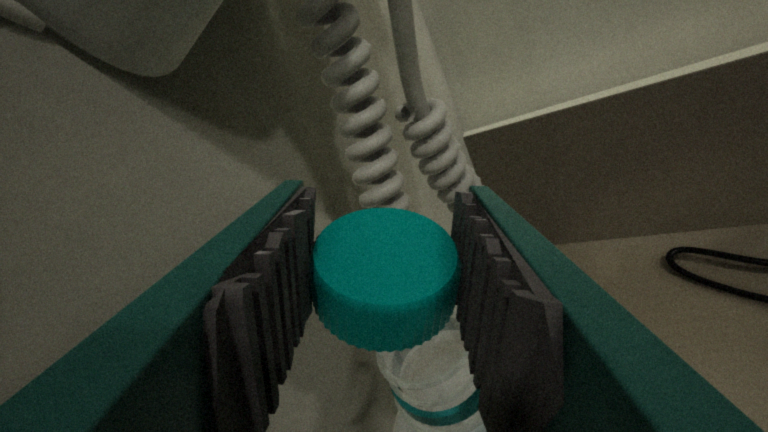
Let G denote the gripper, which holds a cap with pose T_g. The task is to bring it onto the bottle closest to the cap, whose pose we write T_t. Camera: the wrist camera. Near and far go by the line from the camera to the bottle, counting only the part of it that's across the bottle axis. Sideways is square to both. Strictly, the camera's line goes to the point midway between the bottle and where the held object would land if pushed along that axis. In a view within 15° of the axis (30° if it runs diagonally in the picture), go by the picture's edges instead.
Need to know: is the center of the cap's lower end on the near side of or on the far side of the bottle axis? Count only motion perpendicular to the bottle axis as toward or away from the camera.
Near side
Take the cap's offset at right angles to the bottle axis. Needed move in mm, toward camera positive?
-3 mm
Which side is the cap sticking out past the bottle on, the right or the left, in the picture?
left
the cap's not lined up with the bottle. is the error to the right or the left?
to the left
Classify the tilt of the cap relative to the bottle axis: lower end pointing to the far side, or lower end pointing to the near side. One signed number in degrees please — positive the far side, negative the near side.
+15
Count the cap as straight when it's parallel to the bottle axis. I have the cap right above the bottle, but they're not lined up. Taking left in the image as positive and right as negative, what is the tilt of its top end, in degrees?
-23°
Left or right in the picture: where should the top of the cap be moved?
Left
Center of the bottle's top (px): [422, 336]
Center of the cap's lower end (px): [384, 288]
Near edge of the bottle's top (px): [448, 377]
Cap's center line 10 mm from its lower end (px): [385, 255]
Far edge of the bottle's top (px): [403, 305]
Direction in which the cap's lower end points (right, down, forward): [-0.03, 0.81, 0.59]
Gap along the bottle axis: 22 mm
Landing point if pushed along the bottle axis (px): [420, 347]
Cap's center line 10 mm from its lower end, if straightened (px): [364, 255]
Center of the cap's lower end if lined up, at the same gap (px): [387, 277]
